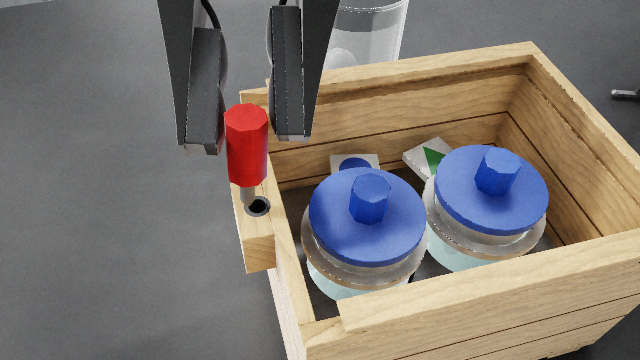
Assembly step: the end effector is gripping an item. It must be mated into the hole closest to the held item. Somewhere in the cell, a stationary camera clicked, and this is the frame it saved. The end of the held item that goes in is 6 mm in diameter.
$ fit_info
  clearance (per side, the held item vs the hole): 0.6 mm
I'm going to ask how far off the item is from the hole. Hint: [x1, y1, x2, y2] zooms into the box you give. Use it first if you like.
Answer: [210, 140, 320, 250]
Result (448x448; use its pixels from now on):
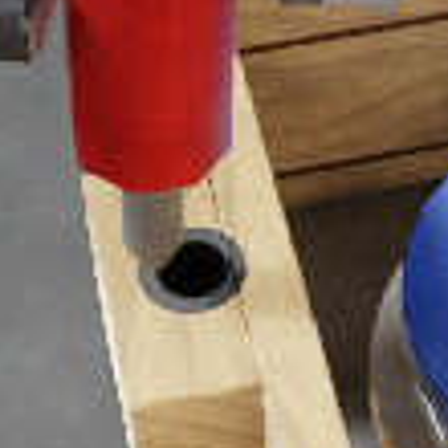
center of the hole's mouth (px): (192, 269)
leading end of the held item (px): (153, 260)
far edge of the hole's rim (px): (189, 241)
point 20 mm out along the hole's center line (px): (178, 138)
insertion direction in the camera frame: [-0.03, 0.65, 0.76]
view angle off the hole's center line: 38°
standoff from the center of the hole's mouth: 3.1 mm
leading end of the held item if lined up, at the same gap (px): (190, 250)
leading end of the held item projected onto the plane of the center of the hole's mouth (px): (156, 279)

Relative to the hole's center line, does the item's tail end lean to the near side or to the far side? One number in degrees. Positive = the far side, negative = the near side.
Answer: 1

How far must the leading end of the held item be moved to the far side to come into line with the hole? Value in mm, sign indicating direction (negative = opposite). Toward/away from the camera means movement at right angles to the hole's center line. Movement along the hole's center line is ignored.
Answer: 0.6

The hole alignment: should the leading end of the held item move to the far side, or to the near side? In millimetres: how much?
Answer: 0.6 mm to the far side

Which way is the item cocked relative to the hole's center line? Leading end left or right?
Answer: left

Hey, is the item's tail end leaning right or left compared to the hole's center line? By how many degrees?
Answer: 4° right
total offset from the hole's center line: 3.7 mm
